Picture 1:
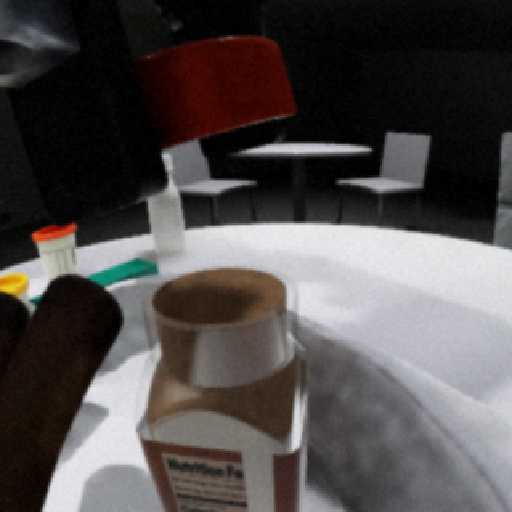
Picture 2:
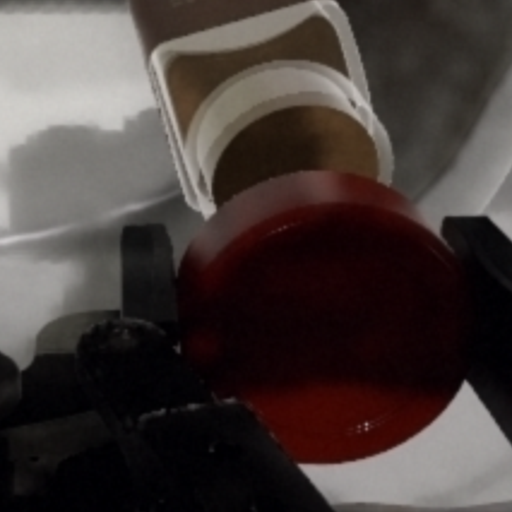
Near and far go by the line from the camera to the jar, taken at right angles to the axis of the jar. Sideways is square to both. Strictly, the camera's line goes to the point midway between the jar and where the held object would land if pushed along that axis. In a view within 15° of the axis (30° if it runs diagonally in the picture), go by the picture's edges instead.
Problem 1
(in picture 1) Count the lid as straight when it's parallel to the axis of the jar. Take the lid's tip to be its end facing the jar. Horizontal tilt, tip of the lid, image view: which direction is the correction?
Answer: Left

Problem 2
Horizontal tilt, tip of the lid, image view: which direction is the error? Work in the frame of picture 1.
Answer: Right

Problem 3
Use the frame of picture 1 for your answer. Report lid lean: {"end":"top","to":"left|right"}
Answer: {"end":"top","to":"left"}

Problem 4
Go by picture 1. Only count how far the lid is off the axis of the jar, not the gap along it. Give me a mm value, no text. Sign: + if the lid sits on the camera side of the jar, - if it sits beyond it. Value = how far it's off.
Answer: 6

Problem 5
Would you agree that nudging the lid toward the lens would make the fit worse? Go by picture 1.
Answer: Yes

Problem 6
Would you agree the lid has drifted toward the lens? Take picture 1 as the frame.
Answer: Yes

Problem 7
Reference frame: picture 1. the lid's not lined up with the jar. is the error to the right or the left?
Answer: to the left

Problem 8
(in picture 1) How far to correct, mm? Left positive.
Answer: -4 mm
